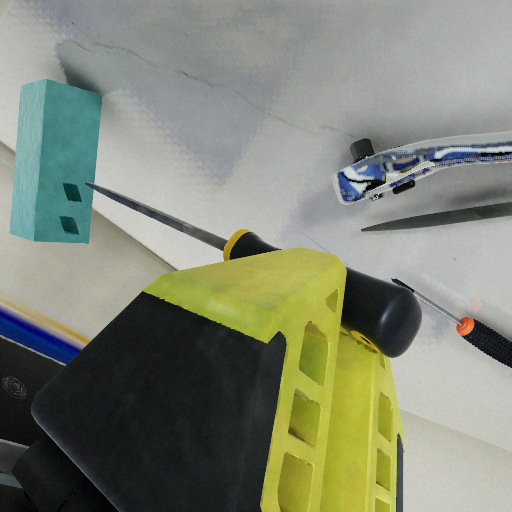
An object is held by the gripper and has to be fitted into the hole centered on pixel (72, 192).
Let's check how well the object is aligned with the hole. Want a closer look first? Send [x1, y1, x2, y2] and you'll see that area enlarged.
[30, 130, 130, 230]
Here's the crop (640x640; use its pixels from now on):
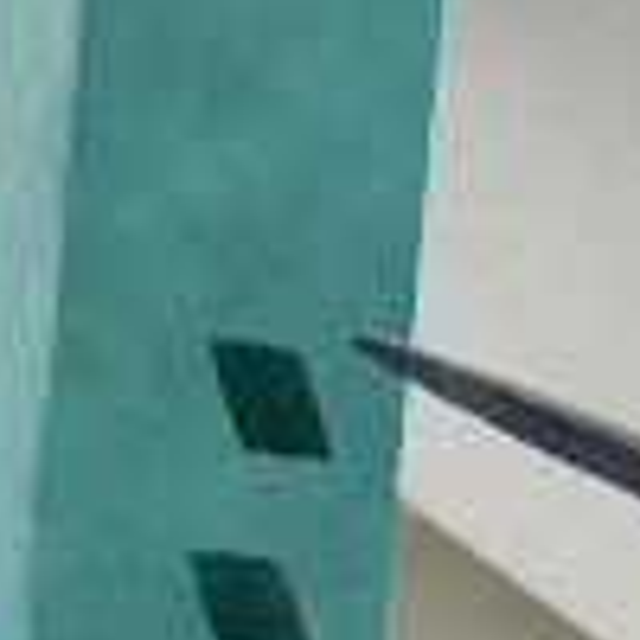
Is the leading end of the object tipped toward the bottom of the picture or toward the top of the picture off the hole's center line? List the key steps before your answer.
Leading end at (358, 338)
30 mm back along its center line: (543, 422)
If it were straight, that would be at (563, 357)
The difference has a component of 66.6 px toward the bottom of the picture
At about 14.96 px/mm, that's 66.6 / 14.96 = 4.5 mm
Its tail end leans asin(4.5 / 30) = 9° that way, so its leading end points toward the top of the picture
Final answer: up
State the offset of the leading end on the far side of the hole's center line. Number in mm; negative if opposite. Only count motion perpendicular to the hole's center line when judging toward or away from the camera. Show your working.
Leading end at (358, 338), hole at (271, 400)
Gap along the axis ≈ 24.6 mm
Pushed straight in, it lands at (216, 325)
Its miss has a component of 59.3 px to the near side
Scale that way ≈ 12.32 px/mm
Offset = 59.3 / 12.32 = 4.8 mm
Final answer: -4.8
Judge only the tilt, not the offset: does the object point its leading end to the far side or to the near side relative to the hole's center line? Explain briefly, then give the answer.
Leading end at (358, 338)
30 mm back along its center line: (543, 422)
If it were straight, that would be at (563, 357)
The difference has a component of 12.7 px to the near side
At about 13.64 px/mm, that's 12.7 / 13.64 = 0.9 mm
Its tail end leans asin(0.9 / 30) = 2° that way, so its leading end points to the far side
Final answer: far side
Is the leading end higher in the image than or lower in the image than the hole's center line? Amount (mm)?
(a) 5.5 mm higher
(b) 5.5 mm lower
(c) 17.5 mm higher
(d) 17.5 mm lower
a
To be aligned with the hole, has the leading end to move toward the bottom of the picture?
yes
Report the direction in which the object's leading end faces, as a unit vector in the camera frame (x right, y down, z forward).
[-0.67, -0.30, 0.68]
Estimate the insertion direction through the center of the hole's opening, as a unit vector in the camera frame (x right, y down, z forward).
[-0.71, -0.15, 0.68]
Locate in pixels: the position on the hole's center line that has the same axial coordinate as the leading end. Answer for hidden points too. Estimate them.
(414, 419)
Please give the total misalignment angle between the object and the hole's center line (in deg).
9°
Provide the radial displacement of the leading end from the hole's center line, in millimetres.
7.3 mm
